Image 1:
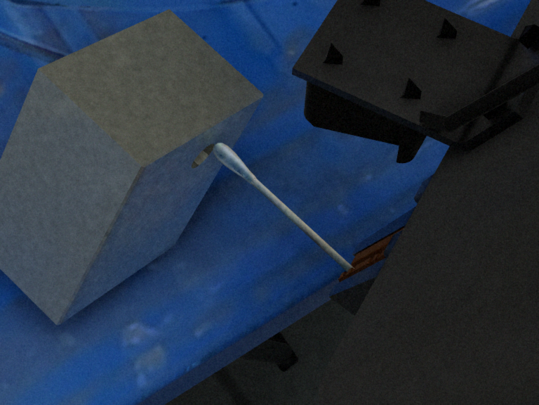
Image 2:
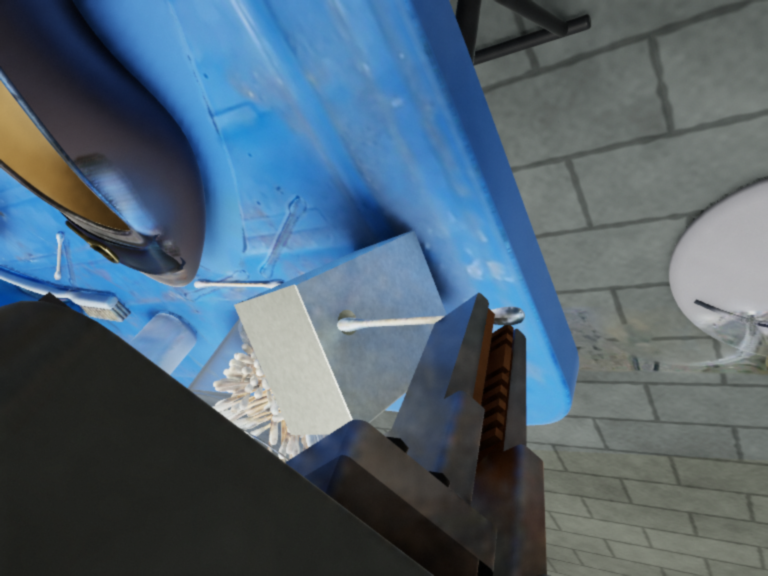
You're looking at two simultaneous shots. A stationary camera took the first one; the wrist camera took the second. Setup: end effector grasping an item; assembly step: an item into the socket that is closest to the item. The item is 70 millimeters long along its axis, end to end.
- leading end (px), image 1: (215, 145)
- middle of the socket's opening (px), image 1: (202, 156)
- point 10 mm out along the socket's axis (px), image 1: (228, 180)
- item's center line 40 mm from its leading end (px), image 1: (320, 241)
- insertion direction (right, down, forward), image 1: [-0.72, -0.67, 0.19]
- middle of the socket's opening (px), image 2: (347, 322)
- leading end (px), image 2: (339, 324)
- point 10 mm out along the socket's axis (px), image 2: (367, 317)
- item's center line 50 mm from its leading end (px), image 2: (456, 318)
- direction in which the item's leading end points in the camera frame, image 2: [-0.69, 0.08, 0.72]
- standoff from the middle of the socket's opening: 1.3 mm
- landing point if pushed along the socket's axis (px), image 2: (337, 325)
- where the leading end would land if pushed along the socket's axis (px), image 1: (211, 142)

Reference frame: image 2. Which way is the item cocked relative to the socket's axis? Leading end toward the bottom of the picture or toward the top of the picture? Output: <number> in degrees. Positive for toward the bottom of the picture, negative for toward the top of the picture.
-6

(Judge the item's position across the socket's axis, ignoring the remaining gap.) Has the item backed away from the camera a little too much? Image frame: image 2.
No

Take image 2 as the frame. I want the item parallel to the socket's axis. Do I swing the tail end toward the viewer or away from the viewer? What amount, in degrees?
away, 4 degrees

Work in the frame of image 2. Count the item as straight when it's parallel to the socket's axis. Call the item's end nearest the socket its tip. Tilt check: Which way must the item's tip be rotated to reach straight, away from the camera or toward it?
The tip must be rotated 4° toward the camera.
